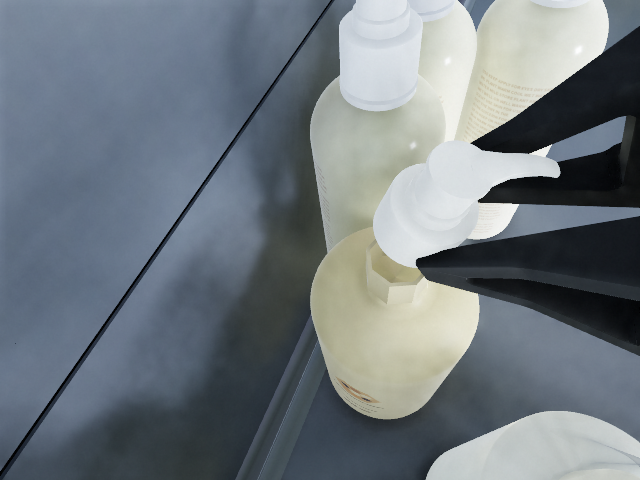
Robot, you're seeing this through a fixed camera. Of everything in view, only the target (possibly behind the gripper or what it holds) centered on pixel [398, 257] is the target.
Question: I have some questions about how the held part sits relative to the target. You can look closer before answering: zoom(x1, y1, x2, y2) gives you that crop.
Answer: zoom(260, 40, 530, 310)
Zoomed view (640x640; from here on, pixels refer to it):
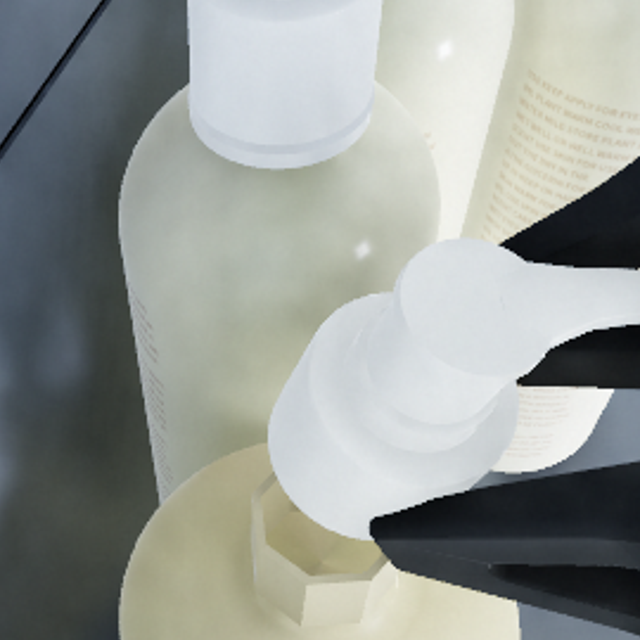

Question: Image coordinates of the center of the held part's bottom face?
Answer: (365, 446)

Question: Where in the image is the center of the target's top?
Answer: (328, 515)

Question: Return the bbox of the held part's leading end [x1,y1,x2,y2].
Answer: [268, 358, 460, 540]

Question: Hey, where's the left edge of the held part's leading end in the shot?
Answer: (269, 420)

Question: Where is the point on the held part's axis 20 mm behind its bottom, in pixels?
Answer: (413, 385)

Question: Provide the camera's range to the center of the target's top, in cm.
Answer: 14.6 cm

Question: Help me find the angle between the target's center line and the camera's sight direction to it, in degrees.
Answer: 29

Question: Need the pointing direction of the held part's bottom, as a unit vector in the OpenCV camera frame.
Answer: [-0.10, 0.37, 0.93]

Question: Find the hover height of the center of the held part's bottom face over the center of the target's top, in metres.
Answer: 0.0066

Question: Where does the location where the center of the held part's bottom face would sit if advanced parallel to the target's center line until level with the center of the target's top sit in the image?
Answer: (360, 469)

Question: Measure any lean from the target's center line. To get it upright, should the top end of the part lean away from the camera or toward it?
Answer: away

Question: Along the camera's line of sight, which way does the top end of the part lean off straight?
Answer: Toward the camera

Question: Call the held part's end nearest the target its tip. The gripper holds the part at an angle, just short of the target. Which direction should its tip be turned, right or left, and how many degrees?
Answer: Right, 13 degrees

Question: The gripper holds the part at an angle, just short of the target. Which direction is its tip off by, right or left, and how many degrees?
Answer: Left, 13 degrees

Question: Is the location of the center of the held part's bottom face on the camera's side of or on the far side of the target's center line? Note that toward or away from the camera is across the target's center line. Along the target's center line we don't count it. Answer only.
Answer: Far side

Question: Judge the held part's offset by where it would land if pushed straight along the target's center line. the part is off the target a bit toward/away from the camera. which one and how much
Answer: away, 9.0 mm

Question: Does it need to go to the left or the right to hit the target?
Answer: left

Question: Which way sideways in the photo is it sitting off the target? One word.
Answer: right
